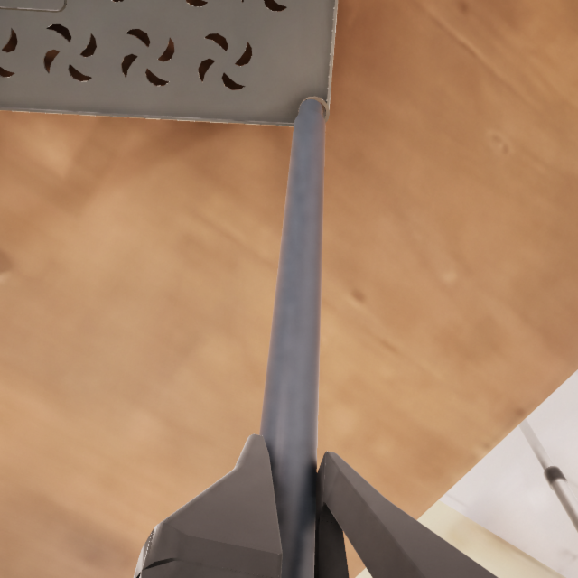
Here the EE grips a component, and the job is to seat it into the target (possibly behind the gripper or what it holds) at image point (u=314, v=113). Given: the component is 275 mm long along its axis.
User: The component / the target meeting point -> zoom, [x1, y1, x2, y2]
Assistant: [250, 60, 350, 160]
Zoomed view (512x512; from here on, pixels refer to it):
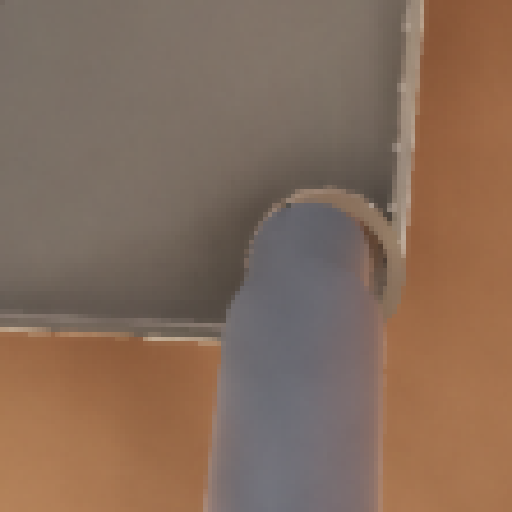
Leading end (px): [309, 260]
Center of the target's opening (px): [326, 273]
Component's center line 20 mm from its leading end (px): [304, 343]
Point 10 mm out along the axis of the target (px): [330, 291]
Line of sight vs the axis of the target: 10.7°
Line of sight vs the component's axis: 23.4°
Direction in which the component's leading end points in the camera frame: [0.05, -0.62, 0.79]
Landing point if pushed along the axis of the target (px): [307, 250]
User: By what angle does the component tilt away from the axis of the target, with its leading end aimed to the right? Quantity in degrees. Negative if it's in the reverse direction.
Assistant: 3.9
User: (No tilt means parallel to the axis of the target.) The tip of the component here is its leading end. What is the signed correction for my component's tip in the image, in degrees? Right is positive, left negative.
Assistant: -3.9°
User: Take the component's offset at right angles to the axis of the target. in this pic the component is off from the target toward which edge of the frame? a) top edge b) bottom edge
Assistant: a
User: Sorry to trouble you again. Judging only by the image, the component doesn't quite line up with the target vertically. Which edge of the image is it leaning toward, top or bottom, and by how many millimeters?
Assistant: Top, 2 mm
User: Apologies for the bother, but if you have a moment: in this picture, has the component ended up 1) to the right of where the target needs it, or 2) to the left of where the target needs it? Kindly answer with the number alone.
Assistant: 2
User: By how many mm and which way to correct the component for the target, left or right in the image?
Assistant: 2 mm right
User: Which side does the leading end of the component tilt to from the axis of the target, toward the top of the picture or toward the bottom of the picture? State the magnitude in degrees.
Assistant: Up, 13.3°
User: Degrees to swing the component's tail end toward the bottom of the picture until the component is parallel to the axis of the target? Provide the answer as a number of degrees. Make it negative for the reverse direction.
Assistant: -13.3
